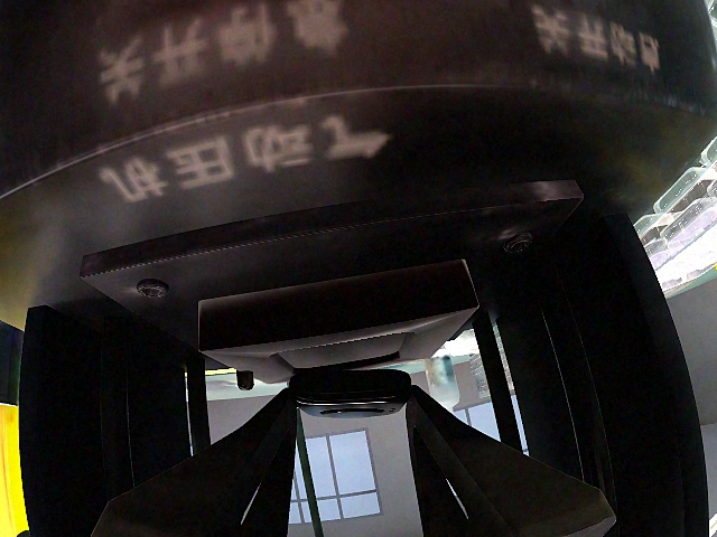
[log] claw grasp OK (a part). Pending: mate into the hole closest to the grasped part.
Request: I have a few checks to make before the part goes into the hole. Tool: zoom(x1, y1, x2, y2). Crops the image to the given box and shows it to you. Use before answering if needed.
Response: zoom(230, 250, 480, 500)
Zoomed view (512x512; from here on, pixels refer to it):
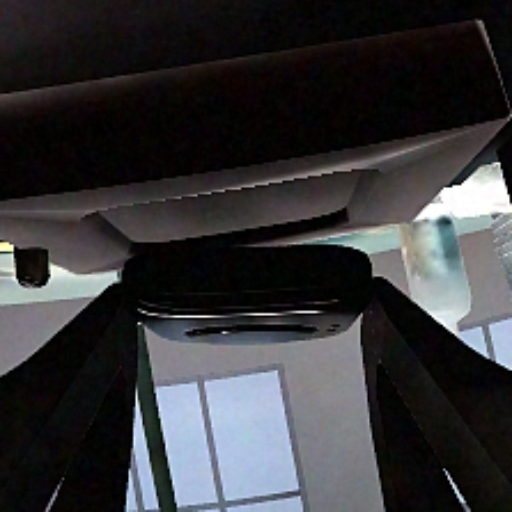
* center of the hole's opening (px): (237, 223)
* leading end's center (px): (249, 274)
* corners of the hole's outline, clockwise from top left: (66, 213), (390, 162), (352, 225), (133, 261)
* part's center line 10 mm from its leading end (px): (250, 330)
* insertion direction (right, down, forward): [-0.17, -0.89, 0.43]
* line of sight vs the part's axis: 78.4°
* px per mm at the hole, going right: 5.6
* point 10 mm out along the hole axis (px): (246, 277)
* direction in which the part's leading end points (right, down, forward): [-0.04, -0.86, 0.51]
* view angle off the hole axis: 79.2°
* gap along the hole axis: 10 mm
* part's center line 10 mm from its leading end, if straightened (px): (258, 330)
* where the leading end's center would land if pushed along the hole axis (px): (240, 221)
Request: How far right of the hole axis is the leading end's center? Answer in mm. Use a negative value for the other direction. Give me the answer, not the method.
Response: +1
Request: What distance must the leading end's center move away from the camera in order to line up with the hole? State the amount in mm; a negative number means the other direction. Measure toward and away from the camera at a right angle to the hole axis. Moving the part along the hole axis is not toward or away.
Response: +1
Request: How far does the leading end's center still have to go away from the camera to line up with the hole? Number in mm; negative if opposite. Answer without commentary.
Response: +1
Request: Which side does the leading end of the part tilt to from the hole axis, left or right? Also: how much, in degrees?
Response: 7.6° right
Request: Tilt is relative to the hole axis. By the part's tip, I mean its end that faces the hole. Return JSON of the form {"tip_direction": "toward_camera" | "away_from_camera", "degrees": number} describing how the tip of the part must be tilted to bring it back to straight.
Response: {"tip_direction": "toward_camera", "degrees": 5.1}
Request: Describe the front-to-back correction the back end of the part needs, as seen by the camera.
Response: Leaning away from the camera
